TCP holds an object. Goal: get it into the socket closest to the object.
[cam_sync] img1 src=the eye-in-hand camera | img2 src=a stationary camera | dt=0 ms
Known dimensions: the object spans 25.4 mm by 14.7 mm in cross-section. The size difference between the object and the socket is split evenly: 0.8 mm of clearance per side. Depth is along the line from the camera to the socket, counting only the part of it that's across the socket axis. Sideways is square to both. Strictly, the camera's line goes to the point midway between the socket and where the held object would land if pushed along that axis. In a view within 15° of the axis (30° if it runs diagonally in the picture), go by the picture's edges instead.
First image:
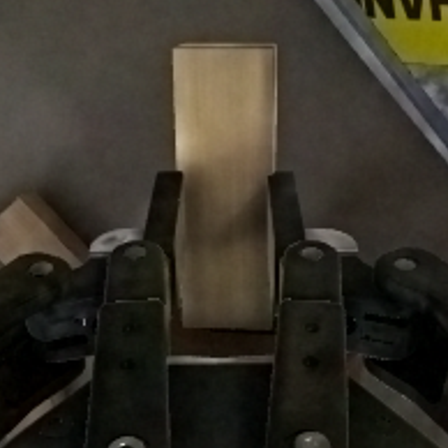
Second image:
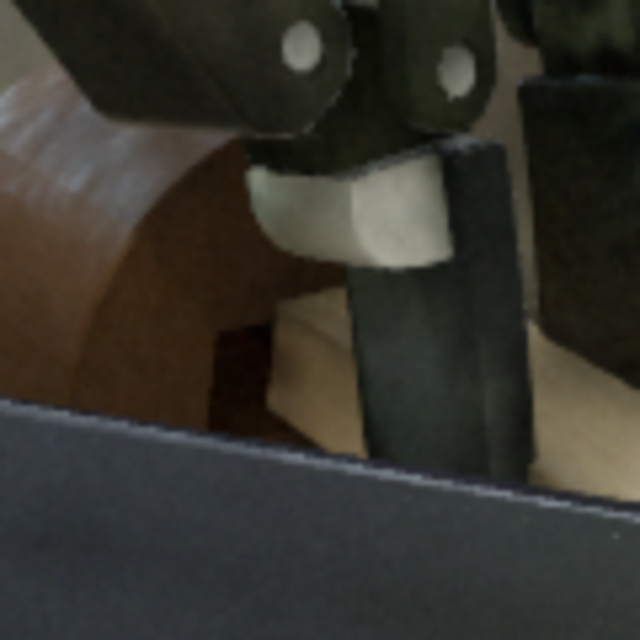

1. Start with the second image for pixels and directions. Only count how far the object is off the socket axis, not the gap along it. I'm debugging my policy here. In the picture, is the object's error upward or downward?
Upward

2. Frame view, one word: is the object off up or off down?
up

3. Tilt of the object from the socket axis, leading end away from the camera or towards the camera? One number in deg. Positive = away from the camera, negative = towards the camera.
-1

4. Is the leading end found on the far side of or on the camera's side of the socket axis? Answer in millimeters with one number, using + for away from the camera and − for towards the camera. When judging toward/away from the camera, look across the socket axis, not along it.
+1.2

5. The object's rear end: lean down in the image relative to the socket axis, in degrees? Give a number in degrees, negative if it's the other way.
0

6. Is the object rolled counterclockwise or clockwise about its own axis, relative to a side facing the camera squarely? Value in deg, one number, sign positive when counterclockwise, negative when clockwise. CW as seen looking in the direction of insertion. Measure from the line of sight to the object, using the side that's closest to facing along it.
+34

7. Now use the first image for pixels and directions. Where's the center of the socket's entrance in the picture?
(249, 321)

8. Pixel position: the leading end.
(229, 318)

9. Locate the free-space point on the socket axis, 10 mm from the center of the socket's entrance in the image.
(250, 290)

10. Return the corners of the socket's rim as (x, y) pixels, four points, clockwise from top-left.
(209, 307), (296, 312), (293, 336), (200, 330)

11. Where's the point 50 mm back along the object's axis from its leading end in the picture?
(227, 147)

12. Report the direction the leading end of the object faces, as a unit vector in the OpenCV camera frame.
[0.01, 0.94, 0.33]

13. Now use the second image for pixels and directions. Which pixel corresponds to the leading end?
(347, 335)

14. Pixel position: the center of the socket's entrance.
(294, 374)

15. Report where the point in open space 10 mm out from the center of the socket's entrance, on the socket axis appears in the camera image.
(341, 405)

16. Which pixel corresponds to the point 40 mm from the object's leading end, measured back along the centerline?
(568, 474)

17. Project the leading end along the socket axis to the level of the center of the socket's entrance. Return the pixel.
(331, 325)

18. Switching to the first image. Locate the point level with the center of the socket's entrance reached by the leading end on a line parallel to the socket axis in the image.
(229, 329)

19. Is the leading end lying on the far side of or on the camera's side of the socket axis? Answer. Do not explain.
Camera's side

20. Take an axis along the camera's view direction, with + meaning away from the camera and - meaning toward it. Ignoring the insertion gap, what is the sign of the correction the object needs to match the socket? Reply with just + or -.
+

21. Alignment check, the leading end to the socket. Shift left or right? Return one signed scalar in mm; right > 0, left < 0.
+6.0

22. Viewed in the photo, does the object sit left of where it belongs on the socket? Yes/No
Yes
